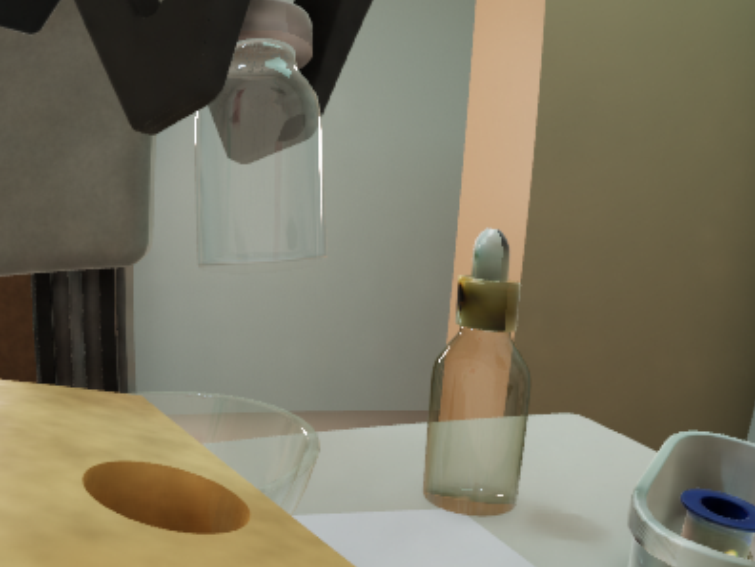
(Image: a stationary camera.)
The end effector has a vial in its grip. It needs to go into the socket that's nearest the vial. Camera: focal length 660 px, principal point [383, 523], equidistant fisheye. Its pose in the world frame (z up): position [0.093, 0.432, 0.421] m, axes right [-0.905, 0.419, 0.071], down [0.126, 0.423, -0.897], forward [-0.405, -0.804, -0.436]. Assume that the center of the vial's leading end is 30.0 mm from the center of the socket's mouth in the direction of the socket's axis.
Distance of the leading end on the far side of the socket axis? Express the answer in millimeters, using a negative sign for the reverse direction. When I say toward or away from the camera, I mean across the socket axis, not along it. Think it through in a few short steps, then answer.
Leading end at [262, 262], socket at [167, 494]
Gap along the axis ≈ 30.0 mm
Pushed straight in, it lands at [196, 485]
Its miss has a component of 15.6 px further from the camera
Scale that way ≈ 2.67 px/mm
Offset = 15.6 / 2.67 = 5.8 mm
Final answer: 5.8

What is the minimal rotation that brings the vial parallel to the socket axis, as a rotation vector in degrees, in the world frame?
[-15, -17, -4]

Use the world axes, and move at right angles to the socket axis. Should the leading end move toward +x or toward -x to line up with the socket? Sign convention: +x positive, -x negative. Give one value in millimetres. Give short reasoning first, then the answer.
Move to the right ≈ -3.4 mm, along [-0.93, 0.24, -0.28]
Move further from the camera ≈ -5.9 mm, along [-0.23, -0.97, -0.07]
x: -3.4 × -0.93 + -5.9 × -0.23 = 4.5 mm
Final answer: 4.5

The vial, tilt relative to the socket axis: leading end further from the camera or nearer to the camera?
Nearer

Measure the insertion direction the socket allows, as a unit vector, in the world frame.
[0.29, 0.00, -0.96]

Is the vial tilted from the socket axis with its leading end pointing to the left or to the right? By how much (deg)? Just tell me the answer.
20° right

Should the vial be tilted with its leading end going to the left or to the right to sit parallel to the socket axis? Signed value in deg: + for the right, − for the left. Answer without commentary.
-20
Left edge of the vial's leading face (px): [197, 266]
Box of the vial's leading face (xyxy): [198, 248, 327, 274]
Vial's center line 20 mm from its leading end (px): [258, 115]
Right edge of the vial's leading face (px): [326, 259]
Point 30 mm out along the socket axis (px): [235, 254]
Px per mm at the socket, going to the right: 8.0
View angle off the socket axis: 69°
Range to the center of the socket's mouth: 8.3 cm
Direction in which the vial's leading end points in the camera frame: [0.05, 0.98, 0.21]
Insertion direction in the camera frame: [-0.33, 0.90, 0.30]
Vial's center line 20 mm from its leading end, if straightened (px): [316, 114]
